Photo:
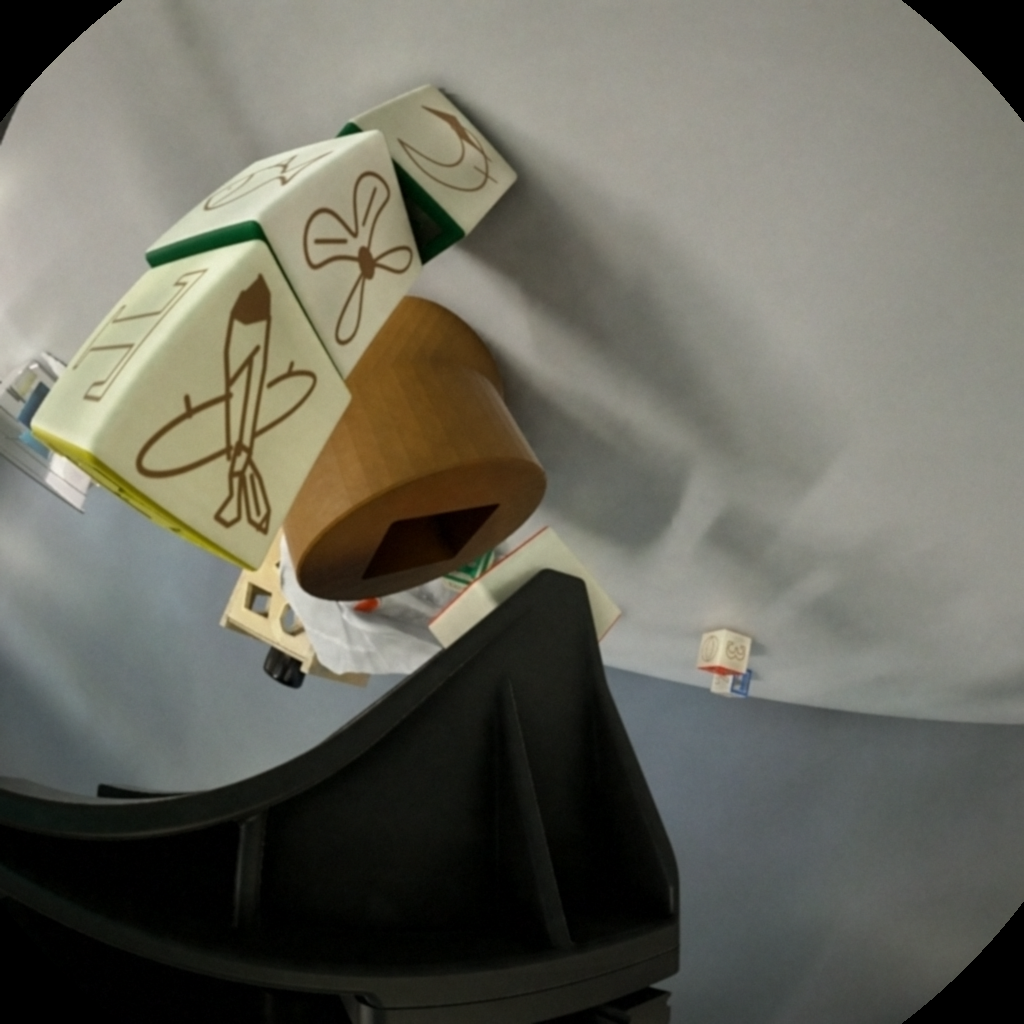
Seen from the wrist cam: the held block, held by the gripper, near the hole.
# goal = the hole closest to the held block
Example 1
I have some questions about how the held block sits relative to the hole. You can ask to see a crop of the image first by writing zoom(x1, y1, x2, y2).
zoom(270, 300, 630, 660)
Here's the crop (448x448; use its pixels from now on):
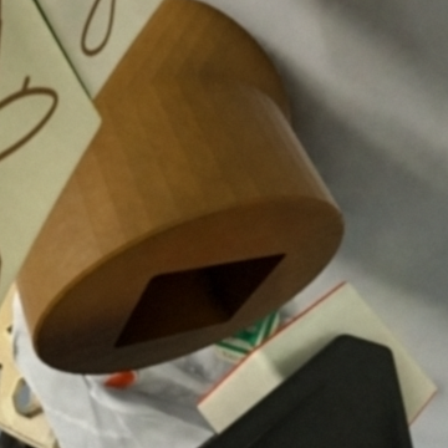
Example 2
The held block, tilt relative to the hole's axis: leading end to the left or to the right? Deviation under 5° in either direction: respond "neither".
left
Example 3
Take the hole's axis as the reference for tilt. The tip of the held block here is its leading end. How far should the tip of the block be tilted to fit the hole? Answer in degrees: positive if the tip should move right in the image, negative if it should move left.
+14°
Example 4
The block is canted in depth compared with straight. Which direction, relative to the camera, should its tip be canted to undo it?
Away from the camera
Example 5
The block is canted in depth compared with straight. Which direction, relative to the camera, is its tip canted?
Toward the camera
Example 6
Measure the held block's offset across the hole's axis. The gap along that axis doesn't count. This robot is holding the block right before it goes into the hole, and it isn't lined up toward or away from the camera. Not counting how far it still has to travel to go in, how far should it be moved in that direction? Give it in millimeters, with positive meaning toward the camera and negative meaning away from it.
-15.3 mm
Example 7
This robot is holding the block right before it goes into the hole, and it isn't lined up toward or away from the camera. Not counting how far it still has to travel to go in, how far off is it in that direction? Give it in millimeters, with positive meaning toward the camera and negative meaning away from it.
+15.3 mm
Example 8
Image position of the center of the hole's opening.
[196, 302]
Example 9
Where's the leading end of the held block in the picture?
[269, 343]
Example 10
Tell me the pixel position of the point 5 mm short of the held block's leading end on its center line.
[284, 362]
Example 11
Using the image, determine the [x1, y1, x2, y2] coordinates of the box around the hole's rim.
[112, 252, 288, 349]
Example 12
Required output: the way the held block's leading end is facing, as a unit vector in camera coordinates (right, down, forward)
[-0.64, -0.76, 0.13]
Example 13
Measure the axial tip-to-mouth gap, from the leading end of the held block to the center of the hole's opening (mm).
20.7 mm
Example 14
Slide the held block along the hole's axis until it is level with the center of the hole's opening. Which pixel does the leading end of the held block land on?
[229, 260]
